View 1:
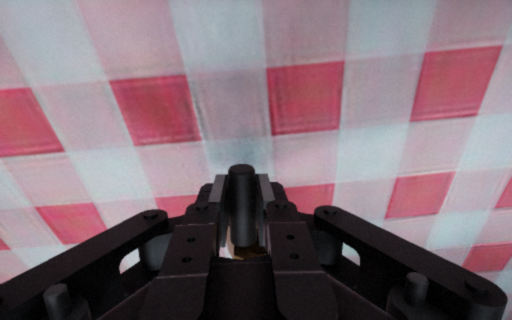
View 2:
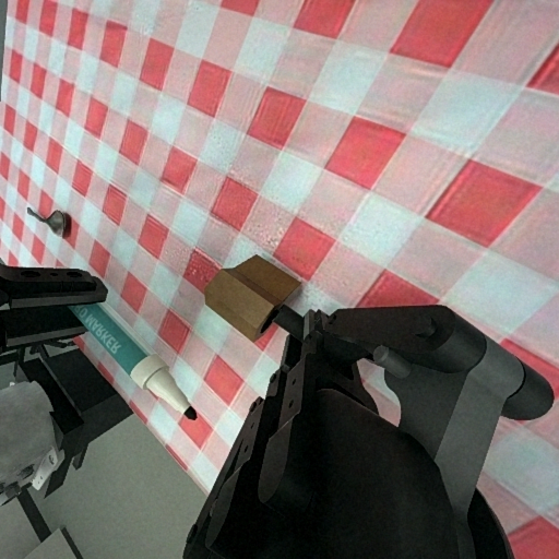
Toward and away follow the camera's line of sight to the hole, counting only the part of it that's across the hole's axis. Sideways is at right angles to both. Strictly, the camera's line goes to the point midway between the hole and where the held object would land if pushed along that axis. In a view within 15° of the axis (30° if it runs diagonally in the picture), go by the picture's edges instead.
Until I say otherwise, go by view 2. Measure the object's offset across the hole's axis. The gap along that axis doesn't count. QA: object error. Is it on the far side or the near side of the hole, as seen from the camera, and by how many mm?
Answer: Near side, 4.8 mm
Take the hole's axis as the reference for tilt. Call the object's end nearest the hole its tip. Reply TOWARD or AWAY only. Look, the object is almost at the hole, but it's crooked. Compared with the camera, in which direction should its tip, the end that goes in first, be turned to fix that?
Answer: AWAY
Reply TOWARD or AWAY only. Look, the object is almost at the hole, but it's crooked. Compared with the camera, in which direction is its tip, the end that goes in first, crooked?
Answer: TOWARD
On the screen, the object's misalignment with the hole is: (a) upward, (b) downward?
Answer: (a) upward
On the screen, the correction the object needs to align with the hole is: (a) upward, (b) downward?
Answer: (b) downward
